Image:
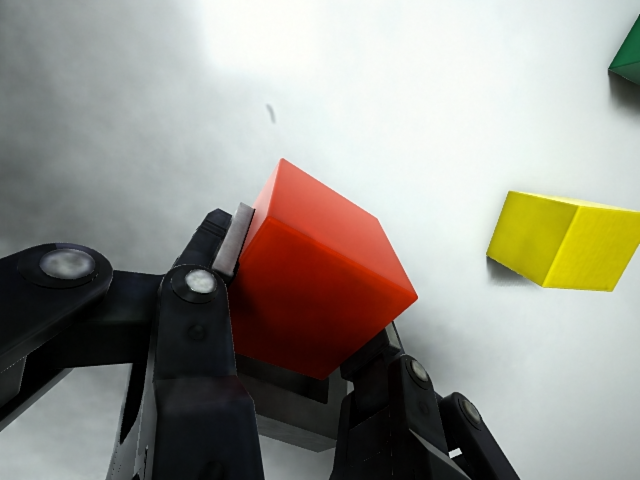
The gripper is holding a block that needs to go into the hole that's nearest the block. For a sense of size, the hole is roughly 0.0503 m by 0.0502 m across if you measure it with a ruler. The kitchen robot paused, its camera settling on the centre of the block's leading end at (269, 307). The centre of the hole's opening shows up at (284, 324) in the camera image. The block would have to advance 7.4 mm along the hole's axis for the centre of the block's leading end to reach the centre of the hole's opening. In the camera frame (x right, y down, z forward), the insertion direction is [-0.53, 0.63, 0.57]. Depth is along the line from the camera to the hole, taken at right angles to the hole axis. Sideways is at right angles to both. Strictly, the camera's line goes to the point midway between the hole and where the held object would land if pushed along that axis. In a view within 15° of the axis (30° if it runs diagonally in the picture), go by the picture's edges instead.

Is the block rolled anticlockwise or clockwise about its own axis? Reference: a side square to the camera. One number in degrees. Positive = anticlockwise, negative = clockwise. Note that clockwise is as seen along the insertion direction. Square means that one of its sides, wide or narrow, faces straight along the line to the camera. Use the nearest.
23

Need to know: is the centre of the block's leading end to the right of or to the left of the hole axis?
left

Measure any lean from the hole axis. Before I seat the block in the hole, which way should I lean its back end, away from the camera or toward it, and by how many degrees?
Toward the camera, by 10 degrees.

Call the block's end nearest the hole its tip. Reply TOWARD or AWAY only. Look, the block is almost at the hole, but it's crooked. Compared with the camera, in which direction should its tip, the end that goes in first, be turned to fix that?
AWAY

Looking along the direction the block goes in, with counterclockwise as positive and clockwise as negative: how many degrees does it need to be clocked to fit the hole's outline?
-5°

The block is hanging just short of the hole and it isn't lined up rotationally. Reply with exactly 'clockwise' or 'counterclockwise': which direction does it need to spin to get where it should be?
clockwise
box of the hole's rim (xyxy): [204, 259, 335, 405]
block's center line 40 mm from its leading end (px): (325, 237)
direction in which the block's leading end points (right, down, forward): [-0.56, 0.71, 0.42]
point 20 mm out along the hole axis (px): (307, 301)
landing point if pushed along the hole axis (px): (262, 315)
